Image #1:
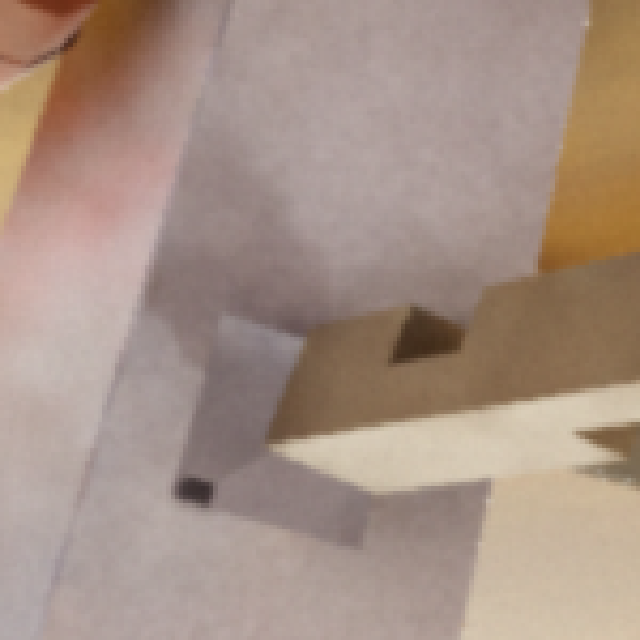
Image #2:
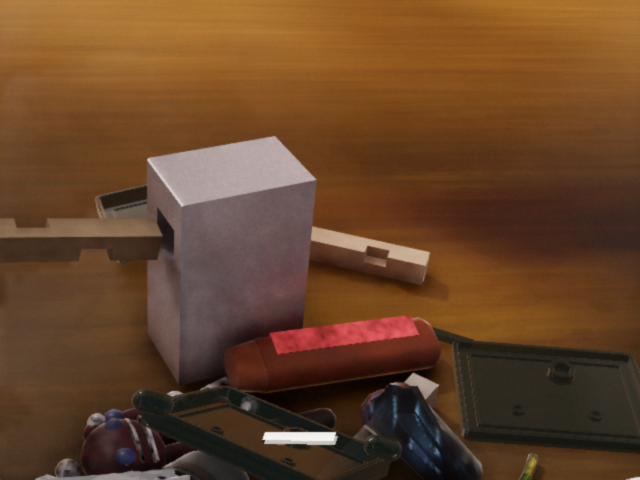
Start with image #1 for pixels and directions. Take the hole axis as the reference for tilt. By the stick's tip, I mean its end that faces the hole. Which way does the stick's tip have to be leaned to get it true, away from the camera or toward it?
Toward
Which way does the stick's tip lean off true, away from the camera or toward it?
Away
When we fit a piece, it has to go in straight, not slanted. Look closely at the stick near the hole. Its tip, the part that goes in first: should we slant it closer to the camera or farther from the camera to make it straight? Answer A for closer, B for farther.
A
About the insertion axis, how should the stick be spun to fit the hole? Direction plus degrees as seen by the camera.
CCW 4°
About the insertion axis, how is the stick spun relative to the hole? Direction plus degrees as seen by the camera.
CW 4°
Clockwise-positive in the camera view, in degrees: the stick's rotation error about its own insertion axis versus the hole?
4°
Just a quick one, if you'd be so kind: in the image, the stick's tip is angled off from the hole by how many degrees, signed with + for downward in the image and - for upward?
-10°
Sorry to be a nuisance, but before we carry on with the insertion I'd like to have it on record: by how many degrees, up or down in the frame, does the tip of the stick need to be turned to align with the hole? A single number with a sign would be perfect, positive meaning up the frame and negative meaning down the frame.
-10°
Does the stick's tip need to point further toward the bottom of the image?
Yes
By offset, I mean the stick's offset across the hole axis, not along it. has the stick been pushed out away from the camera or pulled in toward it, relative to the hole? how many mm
pushed out away from the camera, 2.9 mm
